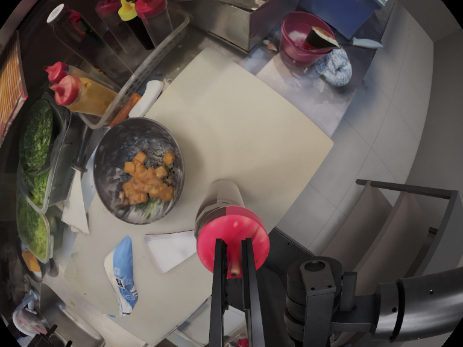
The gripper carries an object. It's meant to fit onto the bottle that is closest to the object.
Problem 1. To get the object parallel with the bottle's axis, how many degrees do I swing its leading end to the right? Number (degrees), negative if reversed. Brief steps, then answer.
Leading end at (232, 238)
50 mm back along its center line: (234, 267)
If it were straight, that would be at (234, 267)
The difference has a component of 0.3 px to the left
At about 1.56 px/mm, that's 0.3 / 1.56 = 0.2 mm
Its rear end leans asin(0.2 / 50) = 0° that way
=> 0
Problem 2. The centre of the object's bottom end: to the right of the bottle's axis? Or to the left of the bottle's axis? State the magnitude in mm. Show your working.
Leading end at (232, 238), bottle at (221, 232)
Gap along the axis ≈ 16.8 mm
Pushed straight on, it lands at (231, 232)
Its miss has a component of 10.2 px to the right
Scale that way ≈ 1.03 px/mm
Offset = 10.2 / 1.03 = 9.9 mm
=> Right, 9.9 mm
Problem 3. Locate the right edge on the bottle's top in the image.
(249, 232)
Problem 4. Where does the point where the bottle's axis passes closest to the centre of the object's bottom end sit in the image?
(221, 239)
